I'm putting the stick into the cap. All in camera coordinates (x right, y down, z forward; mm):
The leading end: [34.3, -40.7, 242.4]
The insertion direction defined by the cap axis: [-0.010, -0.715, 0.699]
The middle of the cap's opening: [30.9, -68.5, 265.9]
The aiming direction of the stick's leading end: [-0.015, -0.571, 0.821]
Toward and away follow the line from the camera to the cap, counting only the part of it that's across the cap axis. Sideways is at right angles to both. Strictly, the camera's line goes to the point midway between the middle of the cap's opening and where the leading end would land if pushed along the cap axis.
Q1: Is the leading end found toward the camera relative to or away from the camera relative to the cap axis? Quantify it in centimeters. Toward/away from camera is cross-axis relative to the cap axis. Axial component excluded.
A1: 0.3 cm away

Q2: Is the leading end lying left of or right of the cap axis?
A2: right

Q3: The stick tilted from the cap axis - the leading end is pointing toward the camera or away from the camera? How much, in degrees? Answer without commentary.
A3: 10° away

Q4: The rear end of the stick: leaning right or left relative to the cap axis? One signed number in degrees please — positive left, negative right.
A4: -3
